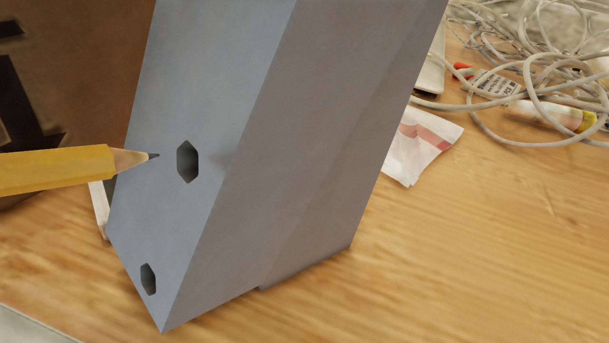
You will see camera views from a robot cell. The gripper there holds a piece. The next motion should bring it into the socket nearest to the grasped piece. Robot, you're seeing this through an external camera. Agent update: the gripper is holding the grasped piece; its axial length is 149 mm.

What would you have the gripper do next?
Swing the piece's tail end 3° up in the image and 3° towards the camera, pivoting on its leading end. Move the piece 2.4 mm down in the image and 1.7 mm away from the camera. Then push it straight in.
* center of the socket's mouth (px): (187, 162)
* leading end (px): (159, 154)
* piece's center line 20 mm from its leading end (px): (65, 166)
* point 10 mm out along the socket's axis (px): (151, 165)
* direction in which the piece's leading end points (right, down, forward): [0.66, -0.16, 0.74]
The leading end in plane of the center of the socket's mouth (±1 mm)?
no
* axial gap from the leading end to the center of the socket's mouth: 8.6 mm
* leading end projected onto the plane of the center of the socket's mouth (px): (189, 153)
